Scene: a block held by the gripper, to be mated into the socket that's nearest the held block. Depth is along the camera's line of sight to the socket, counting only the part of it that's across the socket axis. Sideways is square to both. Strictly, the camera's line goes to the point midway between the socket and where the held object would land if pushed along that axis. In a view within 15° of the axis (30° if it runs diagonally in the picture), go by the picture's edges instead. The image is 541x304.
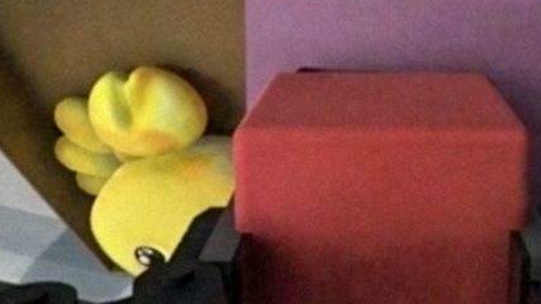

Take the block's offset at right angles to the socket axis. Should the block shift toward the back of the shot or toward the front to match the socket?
Toward the back
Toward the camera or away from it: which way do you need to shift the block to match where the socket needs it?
Away
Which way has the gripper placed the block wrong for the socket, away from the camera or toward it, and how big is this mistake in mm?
Toward the camera, 3.6 mm.
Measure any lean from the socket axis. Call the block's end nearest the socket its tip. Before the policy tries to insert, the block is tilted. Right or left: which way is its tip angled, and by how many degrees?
Left, 10 degrees
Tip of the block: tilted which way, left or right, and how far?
10° to the left
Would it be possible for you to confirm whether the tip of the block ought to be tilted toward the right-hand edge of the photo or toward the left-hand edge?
It ought to be tilted toward the right-hand edge.
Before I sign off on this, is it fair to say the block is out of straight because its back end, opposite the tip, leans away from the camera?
No
